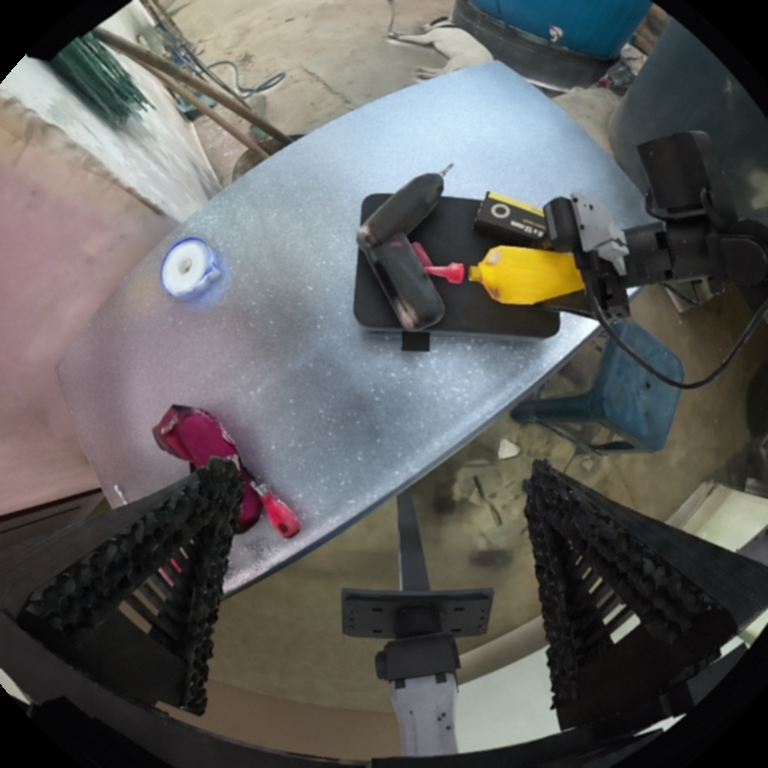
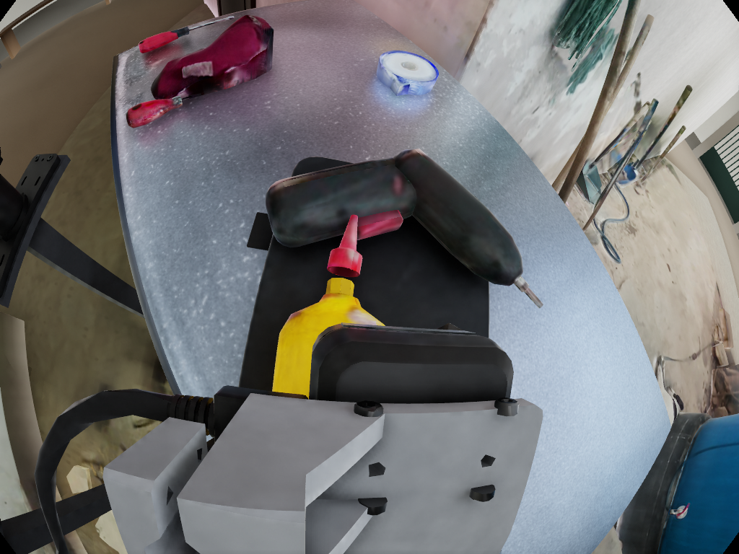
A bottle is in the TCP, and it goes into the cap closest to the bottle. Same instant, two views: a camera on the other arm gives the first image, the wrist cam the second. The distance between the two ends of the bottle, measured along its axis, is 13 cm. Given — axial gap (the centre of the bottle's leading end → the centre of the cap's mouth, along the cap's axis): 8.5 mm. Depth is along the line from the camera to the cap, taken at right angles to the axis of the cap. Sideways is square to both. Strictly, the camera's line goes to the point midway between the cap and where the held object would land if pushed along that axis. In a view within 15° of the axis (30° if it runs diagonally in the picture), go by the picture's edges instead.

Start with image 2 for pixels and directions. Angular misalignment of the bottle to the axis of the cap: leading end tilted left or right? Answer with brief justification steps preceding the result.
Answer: Leading end at (340, 282)
20 mm back along its center line: (336, 316)
If it were straight, that would be at (333, 316)
The difference has a component of 2.8 px right
At about 1.81 px/mm, that's 2.8 / 1.81 = 1.5 mm
Its back end leans asin(1.5 / 20) = 4° that way, so its leading end points left
So: Left
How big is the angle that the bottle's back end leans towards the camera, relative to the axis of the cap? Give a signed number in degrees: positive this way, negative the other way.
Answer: +7
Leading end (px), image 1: (470, 273)
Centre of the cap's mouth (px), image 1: (460, 273)
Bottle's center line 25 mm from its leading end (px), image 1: (493, 274)
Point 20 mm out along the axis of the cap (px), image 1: (479, 276)
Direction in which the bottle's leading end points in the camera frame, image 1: [-1.00, -0.01, 0.07]
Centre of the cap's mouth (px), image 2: (343, 271)
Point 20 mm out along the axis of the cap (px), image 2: (336, 303)
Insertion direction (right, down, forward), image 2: [0.18, -0.94, 0.29]
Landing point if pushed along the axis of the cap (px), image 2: (343, 268)
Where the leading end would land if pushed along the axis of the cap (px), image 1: (462, 272)
